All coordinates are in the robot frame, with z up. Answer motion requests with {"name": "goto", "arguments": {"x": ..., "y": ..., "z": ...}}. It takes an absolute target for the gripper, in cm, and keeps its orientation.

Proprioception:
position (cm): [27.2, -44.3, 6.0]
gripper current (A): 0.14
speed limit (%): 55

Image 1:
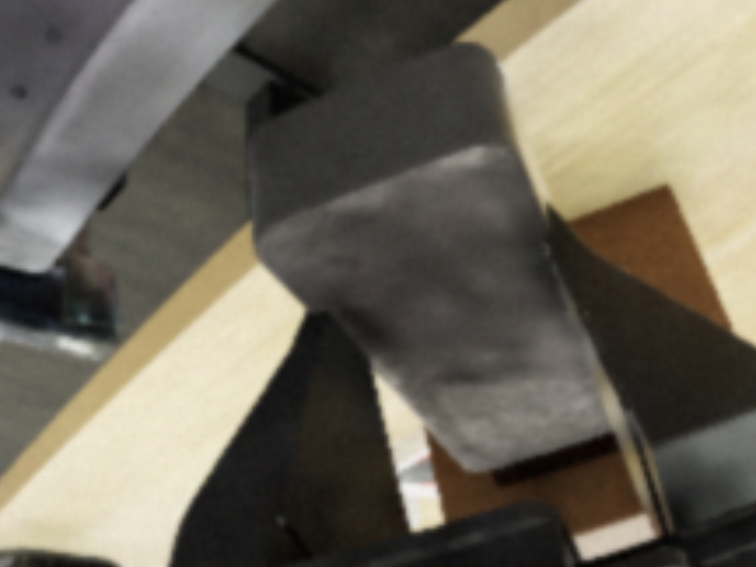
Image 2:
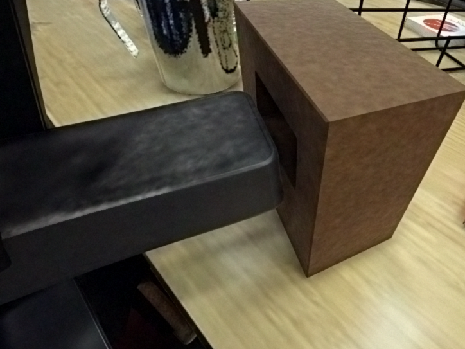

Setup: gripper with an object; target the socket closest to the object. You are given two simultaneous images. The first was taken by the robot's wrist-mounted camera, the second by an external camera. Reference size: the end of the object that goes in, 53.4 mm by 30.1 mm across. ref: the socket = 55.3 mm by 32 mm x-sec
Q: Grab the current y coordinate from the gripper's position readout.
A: -44.3 cm
